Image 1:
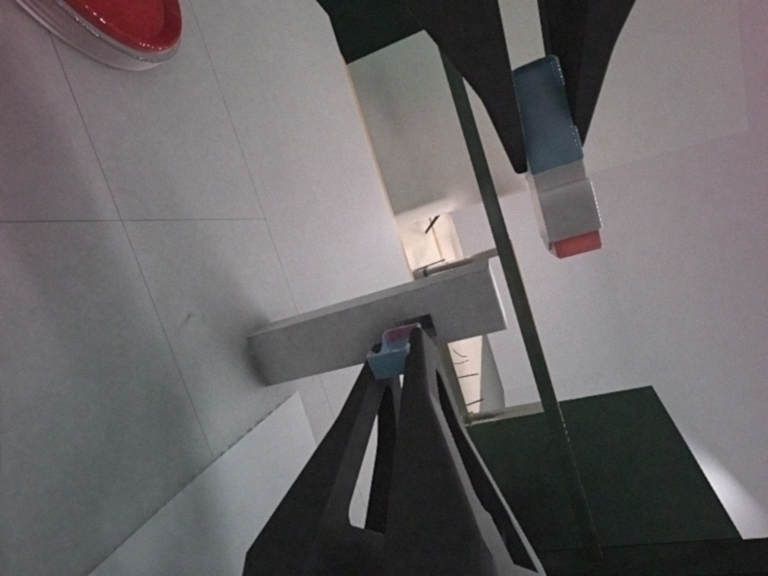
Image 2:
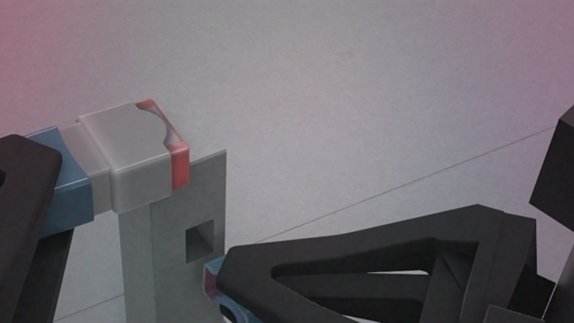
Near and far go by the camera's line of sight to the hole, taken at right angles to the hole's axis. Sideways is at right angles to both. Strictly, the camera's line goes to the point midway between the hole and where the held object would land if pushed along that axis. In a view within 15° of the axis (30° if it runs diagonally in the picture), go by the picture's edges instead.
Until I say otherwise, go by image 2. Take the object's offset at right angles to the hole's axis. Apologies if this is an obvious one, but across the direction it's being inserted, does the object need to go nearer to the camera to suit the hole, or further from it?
nearer

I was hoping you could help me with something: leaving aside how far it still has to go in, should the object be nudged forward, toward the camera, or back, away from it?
forward

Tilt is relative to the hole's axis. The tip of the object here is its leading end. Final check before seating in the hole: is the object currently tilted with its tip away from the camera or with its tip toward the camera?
It is tilted with its tip 5° toward the camera.

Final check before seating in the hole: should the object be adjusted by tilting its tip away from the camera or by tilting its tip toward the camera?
It should be adjusted by tilting its tip 5° away from the camera.

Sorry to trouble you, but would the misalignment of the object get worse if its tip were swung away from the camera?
No

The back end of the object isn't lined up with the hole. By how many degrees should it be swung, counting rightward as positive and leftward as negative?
-2°

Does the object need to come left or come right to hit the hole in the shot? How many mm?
Right, 1.6 mm
